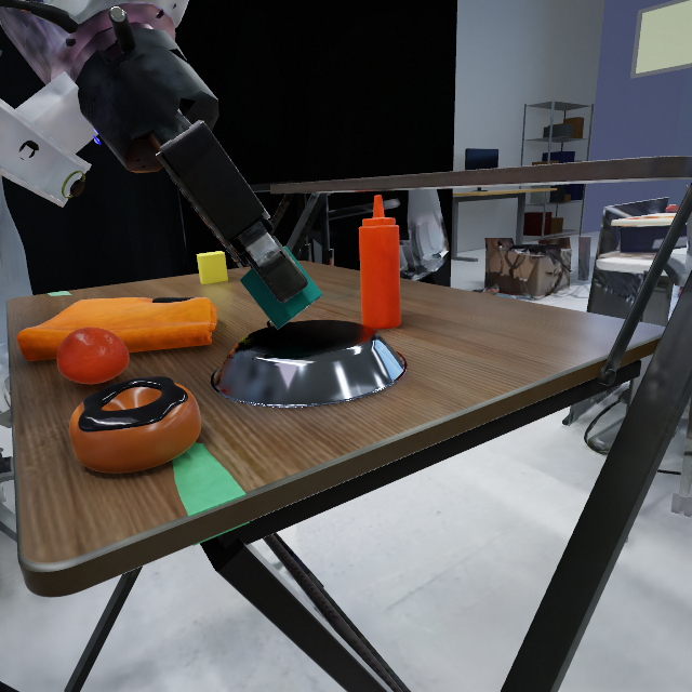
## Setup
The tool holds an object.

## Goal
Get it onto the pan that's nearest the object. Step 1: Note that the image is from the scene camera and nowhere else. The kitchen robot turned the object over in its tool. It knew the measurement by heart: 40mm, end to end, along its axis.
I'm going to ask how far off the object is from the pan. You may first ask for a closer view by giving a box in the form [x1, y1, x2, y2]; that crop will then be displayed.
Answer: [140, 160, 420, 440]
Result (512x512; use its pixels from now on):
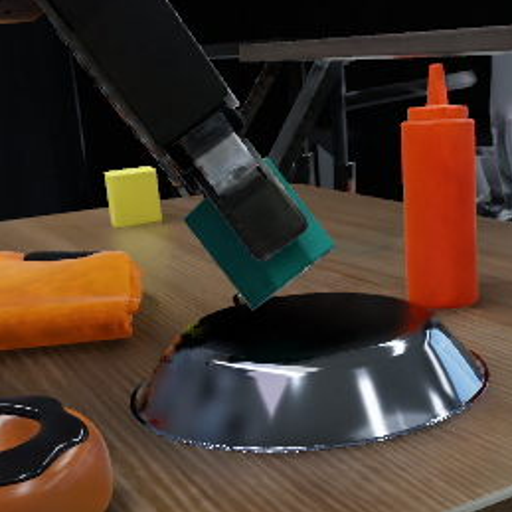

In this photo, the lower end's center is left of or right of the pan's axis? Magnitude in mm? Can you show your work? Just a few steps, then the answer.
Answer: Lower end at (293, 278), pan at (309, 320)
Gap along the axis ≈ 17.8 mm
Pushed straight on, it lands at (297, 325)
Its miss has a component of 13.0 px left
Scale that way ≈ 2.68 px/mm
Offset = 13.0 / 2.68 = 4.9 mm
=> 4.9 mm left

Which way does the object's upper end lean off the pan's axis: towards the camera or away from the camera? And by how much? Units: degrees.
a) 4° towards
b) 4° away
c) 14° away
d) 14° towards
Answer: c

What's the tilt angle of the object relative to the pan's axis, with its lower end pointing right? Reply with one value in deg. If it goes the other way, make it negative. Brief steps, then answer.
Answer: Lower end at (293, 278)
10 mm back along its center line: (276, 256)
If it were straight, that would be at (291, 251)
The difference has a component of 15.2 px left
At about 2.77 px/mm, that's 15.2 / 2.77 = 5.5 mm
Its upper end leans asin(5.5 / 10) = 33° that way, so its lower end points right
=> 33

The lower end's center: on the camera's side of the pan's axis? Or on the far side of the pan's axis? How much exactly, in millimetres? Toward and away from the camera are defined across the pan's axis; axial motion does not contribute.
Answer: Can't tell exactly from this view: probably between 14.0 mm to the camera's side and 2.0 mm to the camera's side. A closer look or another angle would help.

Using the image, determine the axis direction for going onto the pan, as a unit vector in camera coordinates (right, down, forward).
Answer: [0.05, 0.95, 0.30]

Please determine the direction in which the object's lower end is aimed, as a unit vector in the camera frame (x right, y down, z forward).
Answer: [0.61, 0.79, 0.09]

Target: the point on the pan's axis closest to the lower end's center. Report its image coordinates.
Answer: (306, 274)
